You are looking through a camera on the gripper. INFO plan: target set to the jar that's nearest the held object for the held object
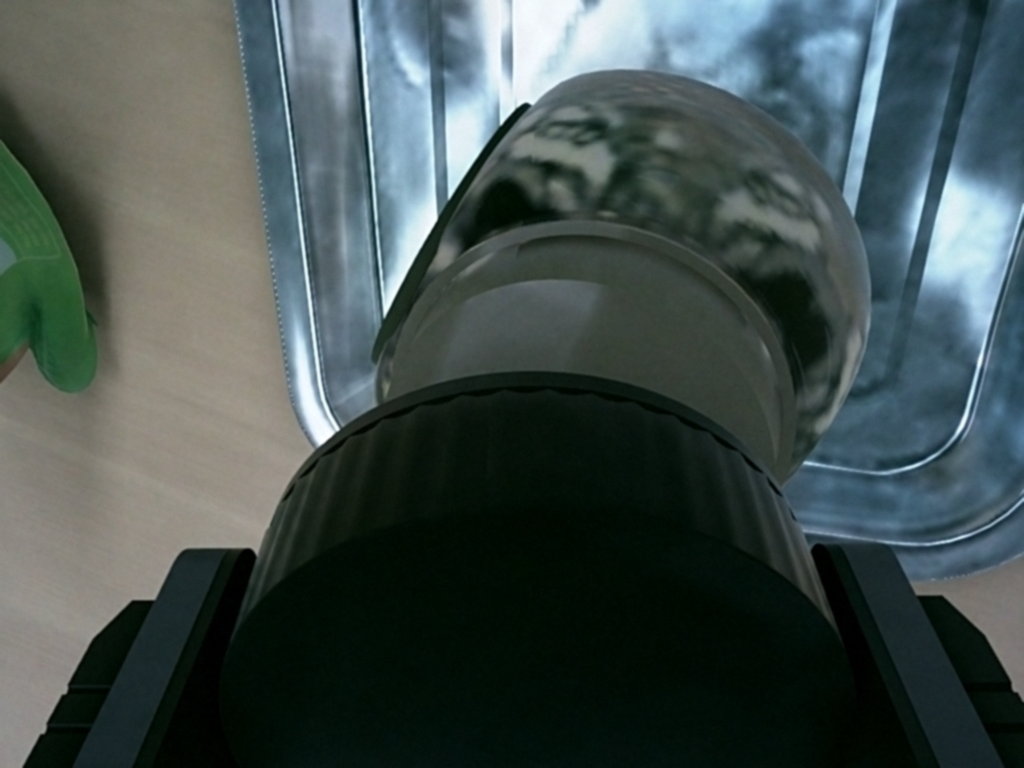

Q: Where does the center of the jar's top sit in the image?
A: [566, 468]

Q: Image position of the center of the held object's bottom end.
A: [532, 592]

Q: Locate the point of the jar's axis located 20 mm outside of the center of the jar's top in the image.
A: [535, 558]

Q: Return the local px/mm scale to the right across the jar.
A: 7.2

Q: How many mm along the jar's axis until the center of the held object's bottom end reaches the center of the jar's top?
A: 19.6 mm

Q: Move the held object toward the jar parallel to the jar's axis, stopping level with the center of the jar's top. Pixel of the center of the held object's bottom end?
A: [562, 500]

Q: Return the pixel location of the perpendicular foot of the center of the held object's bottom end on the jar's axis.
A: [536, 556]

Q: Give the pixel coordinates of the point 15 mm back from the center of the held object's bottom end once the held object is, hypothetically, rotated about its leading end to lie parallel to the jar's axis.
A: [500, 687]

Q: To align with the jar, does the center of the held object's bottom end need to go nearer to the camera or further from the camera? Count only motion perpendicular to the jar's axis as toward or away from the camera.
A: Nearer

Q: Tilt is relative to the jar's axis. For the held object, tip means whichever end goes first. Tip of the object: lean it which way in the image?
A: Right

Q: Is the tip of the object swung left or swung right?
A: It's swung left.

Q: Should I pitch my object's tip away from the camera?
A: Yes.
